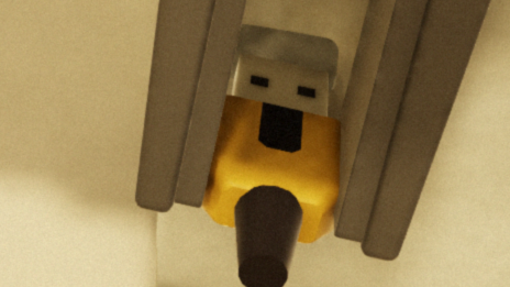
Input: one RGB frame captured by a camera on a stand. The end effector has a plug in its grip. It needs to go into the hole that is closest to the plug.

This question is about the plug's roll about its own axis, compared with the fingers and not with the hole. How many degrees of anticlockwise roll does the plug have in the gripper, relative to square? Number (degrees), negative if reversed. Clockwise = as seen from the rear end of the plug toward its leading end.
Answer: -1

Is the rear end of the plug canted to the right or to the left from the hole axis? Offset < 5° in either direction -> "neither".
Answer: right

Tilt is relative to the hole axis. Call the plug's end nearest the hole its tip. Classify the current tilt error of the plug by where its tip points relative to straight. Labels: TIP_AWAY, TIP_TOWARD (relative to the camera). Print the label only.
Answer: TIP_AWAY

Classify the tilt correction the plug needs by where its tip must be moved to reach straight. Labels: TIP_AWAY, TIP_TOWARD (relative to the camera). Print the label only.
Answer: TIP_TOWARD

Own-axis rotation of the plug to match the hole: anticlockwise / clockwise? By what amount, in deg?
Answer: anticlockwise, 10°

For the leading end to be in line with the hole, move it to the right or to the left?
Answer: left

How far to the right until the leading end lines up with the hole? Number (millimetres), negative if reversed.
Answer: -2
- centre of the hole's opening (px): (272, 57)
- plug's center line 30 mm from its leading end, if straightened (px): (224, 218)
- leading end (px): (281, 75)
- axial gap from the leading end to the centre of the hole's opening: 3 mm
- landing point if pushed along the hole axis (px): (285, 64)
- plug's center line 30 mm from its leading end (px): (268, 218)

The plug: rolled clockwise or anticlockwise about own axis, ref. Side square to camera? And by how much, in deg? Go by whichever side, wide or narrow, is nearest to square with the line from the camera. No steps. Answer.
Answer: clockwise, 9°
